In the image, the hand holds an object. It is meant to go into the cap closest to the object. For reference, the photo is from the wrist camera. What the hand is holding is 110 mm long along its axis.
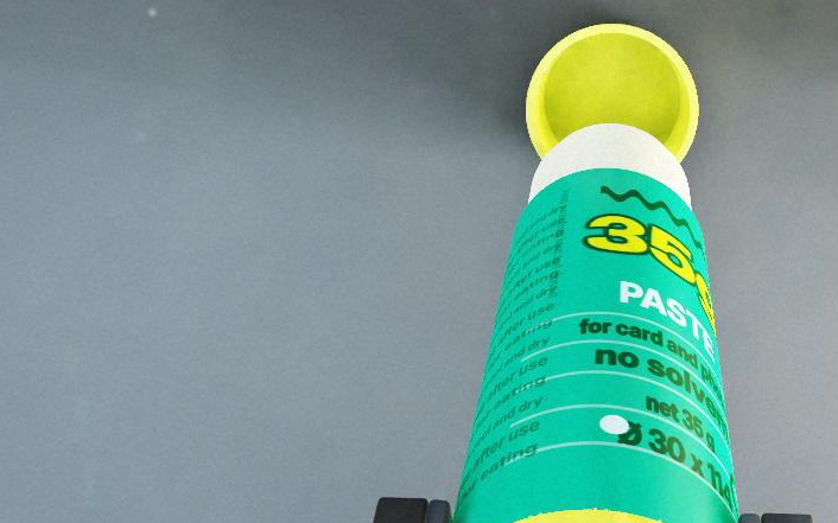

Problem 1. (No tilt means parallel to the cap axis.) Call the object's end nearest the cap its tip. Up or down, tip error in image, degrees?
Up 16.8°

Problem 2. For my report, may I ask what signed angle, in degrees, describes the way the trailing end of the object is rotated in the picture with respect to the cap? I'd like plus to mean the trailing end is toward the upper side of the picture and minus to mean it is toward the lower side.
-16.8°

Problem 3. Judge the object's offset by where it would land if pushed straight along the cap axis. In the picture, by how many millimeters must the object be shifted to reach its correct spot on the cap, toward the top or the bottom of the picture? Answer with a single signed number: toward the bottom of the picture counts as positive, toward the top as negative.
-12.8 mm
